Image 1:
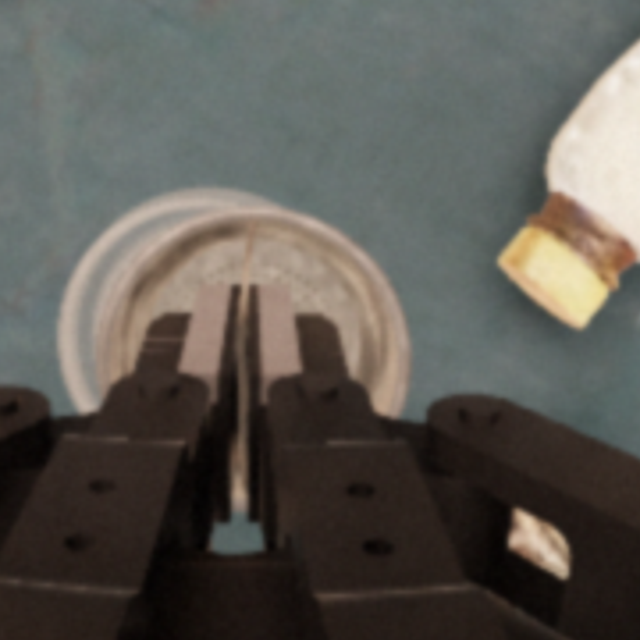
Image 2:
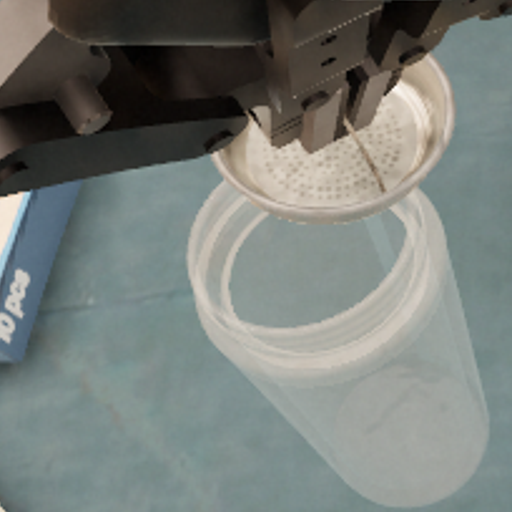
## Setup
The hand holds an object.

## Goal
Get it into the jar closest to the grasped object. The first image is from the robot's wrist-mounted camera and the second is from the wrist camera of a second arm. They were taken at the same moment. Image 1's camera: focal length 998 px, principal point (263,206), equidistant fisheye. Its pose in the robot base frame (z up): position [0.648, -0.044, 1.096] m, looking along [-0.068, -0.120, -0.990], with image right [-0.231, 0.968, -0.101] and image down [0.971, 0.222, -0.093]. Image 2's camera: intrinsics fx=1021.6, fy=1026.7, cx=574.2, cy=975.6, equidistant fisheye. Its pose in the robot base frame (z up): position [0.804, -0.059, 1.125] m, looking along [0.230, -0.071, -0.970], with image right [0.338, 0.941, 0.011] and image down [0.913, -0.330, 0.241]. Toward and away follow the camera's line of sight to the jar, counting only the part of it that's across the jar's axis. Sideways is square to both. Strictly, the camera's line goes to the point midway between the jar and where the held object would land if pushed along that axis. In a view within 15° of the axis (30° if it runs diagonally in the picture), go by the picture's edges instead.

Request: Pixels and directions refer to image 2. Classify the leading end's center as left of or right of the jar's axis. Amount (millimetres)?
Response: right, 15.7 mm
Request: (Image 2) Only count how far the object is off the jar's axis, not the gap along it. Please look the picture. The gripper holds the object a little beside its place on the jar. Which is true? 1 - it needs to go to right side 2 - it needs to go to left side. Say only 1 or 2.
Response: 2
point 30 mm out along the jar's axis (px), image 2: (266,175)
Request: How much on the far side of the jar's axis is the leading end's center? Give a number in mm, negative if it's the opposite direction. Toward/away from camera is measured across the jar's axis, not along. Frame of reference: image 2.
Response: 2.6
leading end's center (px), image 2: (332,143)
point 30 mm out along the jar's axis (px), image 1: (161,346)
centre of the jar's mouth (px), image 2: (298,231)
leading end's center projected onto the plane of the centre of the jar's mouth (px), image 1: (268,340)
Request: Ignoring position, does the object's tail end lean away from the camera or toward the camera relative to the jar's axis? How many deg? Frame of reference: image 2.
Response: toward, 8°
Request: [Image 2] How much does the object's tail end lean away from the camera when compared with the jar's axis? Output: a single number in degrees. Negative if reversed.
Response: -8
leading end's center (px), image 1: (253,346)
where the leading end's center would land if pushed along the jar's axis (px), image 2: (354,197)
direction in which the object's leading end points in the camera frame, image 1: [-0.01, -0.07, 1.00]
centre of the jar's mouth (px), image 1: (191,339)
